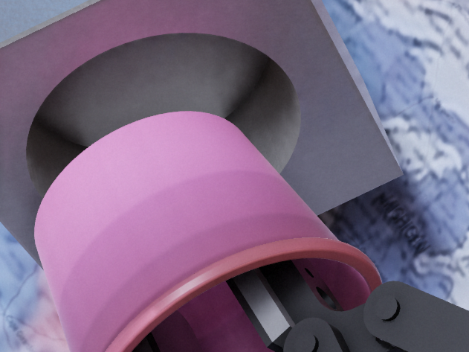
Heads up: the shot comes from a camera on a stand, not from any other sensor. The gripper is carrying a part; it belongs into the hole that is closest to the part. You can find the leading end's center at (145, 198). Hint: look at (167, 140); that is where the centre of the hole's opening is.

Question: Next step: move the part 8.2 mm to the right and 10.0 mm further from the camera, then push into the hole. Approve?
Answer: No. That move goes the wrong way. Tilt the part's tail end 13° to the left and 5° nearer to the camera, pivoting on its leading end. Move the part 8.2 mm to the right and 10.0 mm nearer to the camera. Then guide it straight in.
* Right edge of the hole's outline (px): (300, 106)
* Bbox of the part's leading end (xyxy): [33, 109, 250, 281]
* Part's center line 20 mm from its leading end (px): (180, 258)
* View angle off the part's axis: 52°
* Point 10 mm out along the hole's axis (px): (174, 169)
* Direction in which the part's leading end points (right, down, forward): [-0.49, -0.63, 0.60]
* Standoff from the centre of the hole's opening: 7.2 mm
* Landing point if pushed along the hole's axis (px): (140, 177)
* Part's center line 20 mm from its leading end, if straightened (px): (160, 260)
